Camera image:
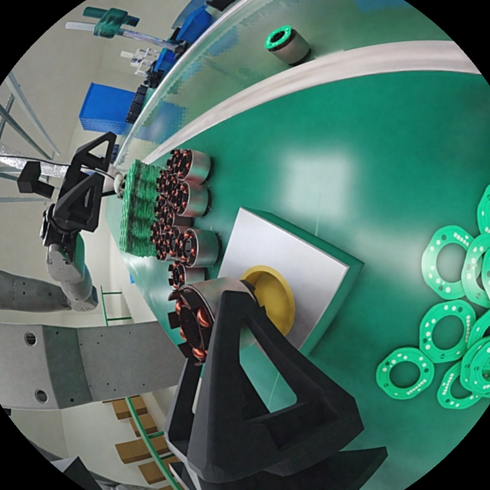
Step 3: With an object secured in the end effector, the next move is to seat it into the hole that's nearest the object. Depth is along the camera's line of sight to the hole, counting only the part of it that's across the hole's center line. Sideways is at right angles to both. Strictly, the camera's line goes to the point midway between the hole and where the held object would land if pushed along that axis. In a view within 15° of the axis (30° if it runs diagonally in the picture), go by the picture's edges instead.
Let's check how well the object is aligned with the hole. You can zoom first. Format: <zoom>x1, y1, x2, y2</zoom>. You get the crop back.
<zoom>160, 230, 330, 400</zoom>
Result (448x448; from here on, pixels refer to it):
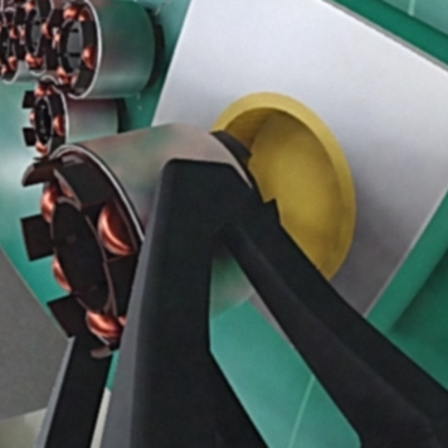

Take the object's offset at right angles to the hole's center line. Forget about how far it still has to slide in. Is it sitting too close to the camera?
Yes

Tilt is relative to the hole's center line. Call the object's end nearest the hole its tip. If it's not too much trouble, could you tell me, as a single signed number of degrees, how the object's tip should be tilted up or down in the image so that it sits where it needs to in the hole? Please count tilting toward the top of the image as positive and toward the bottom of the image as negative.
-6°

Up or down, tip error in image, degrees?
Up 6°

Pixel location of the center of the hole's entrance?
(267, 196)

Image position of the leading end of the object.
(216, 209)

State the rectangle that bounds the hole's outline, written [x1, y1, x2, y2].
[209, 107, 341, 282]

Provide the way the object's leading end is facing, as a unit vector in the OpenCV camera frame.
[0.73, -0.07, 0.68]

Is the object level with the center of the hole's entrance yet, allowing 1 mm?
no

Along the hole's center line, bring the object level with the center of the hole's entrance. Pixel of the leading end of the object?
(276, 194)
